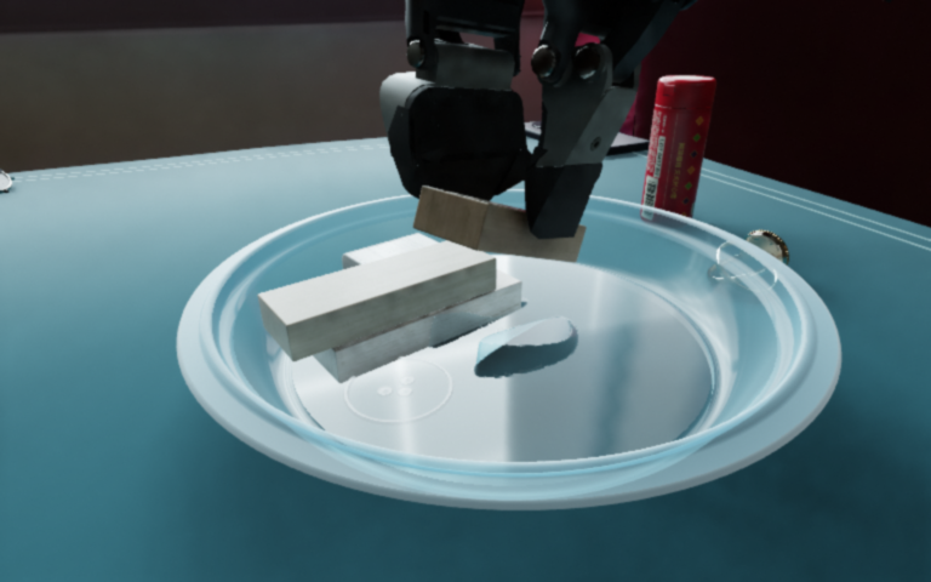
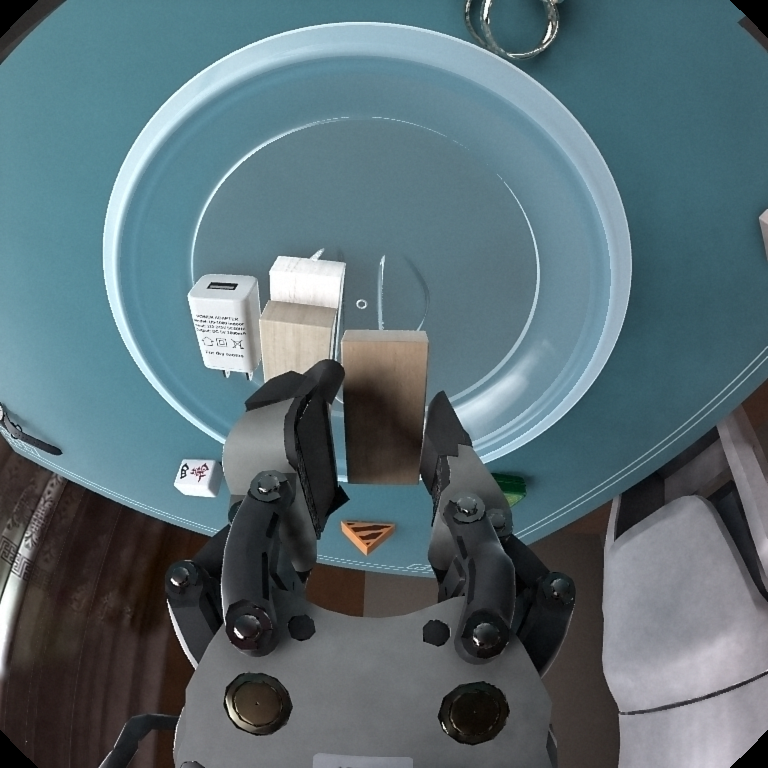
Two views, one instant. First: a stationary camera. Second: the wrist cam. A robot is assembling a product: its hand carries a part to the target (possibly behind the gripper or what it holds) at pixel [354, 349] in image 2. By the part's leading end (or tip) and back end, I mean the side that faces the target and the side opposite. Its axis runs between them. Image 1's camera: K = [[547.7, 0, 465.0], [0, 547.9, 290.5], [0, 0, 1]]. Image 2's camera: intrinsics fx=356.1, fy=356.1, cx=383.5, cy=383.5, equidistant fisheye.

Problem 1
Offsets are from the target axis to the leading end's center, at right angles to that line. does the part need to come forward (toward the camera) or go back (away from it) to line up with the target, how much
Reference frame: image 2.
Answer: forward, 12.9 mm
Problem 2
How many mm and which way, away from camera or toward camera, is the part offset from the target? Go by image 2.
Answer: 12.9 mm away from the camera.
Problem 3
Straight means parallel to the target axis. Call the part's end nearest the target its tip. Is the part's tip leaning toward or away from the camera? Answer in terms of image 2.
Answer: It's leaning away from the camera.
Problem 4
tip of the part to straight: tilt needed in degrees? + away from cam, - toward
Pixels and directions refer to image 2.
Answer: -22°
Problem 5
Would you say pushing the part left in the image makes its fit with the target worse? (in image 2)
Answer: No
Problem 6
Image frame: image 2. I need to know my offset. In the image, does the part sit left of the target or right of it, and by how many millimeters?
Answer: Right of it, 13.5 mm
